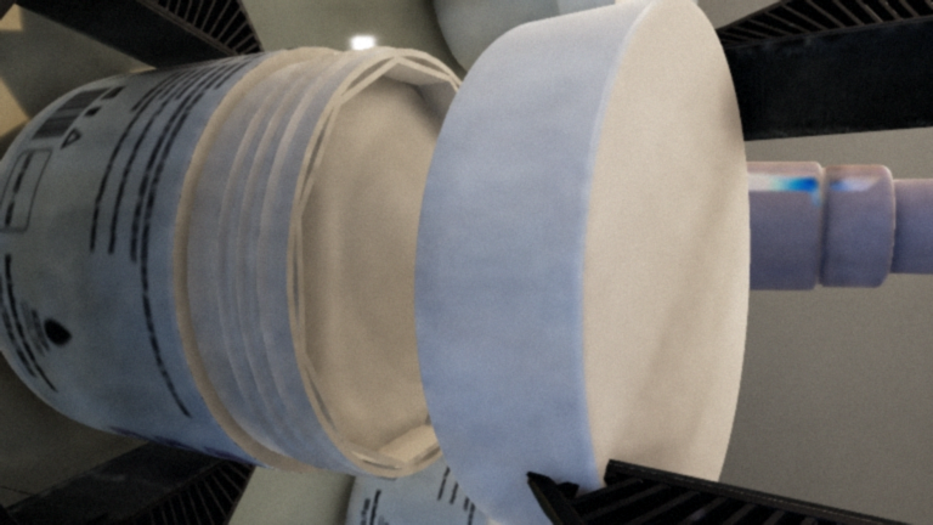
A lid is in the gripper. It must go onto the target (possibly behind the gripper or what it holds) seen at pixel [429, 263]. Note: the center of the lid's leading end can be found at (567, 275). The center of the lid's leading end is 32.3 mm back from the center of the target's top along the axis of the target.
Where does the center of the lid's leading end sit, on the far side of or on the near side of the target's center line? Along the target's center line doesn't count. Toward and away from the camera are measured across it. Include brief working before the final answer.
Leading end at (567, 275), target at (429, 263)
Gap along the axis ≈ 32.3 mm
Pushed straight on, it lands at (432, 270)
Its miss has a component of 3.0 px to the far side
Scale that way ≈ 2.13 px/mm
Offset = 3.0 / 2.13 = 1.4 mm
So: Far side
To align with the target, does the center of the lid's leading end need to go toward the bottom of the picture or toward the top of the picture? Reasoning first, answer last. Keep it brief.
Leading end at (567, 275), target at (429, 263)
Gap along the axis ≈ 32.3 mm
Pushed straight on, it lands at (432, 270)
Its miss has a component of 6.4 px toward the bottom of the picture
Scale that way ≈ 4.33 px/mm
Offset = 6.4 / 4.33 = 1.5 mm
So: Up
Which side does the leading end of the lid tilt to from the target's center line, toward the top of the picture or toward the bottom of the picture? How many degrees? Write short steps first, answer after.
Leading end at (567, 275)
20 mm back along its center line: (662, 279)
If it were straight, that would be at (665, 279)
The difference has a component of 0.6 px toward the bottom of the picture
At about 5.17 px/mm, that's 0.6 / 5.17 = 0.1 mm
Its back end leans asin(0.1 / 20) = 0° that way
So: 0°
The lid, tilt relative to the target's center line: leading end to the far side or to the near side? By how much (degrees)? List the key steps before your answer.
If it were straight, the lid would be seen about 73° from end-on
It's seen about 64° from end-on
Its back end leans 73 - 64 = 9° to the near side, so its leading end points to the far side
So: Far side, 9°
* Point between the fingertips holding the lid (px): (526, 271)
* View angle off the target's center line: 60°
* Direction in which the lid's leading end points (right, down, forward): [-0.82, -0.03, 0.57]
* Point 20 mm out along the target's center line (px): (510, 266)
